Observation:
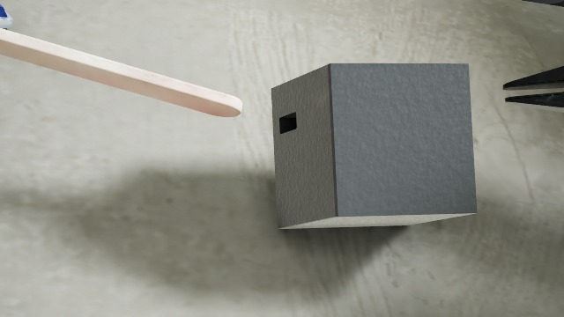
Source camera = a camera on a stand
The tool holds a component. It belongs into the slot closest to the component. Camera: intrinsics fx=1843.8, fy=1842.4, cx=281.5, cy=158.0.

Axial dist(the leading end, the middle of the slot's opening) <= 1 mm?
no
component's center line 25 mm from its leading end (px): (165, 89)

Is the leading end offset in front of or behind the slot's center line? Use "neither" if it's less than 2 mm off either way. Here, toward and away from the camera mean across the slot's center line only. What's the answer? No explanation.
in front

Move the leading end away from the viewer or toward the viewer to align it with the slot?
away

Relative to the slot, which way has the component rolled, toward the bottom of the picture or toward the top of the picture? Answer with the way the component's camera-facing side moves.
up
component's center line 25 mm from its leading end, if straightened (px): (161, 110)

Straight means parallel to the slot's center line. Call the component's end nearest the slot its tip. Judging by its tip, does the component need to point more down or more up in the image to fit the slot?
up
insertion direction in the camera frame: [0.94, -0.01, 0.33]
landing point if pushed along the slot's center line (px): (290, 110)
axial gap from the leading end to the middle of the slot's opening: 16.9 mm
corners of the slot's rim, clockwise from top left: (279, 117), (296, 111), (296, 128), (280, 134)

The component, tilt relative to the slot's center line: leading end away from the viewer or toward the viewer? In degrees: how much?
3° away

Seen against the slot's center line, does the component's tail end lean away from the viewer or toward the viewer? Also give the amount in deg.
3° toward
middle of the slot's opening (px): (287, 123)
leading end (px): (239, 110)
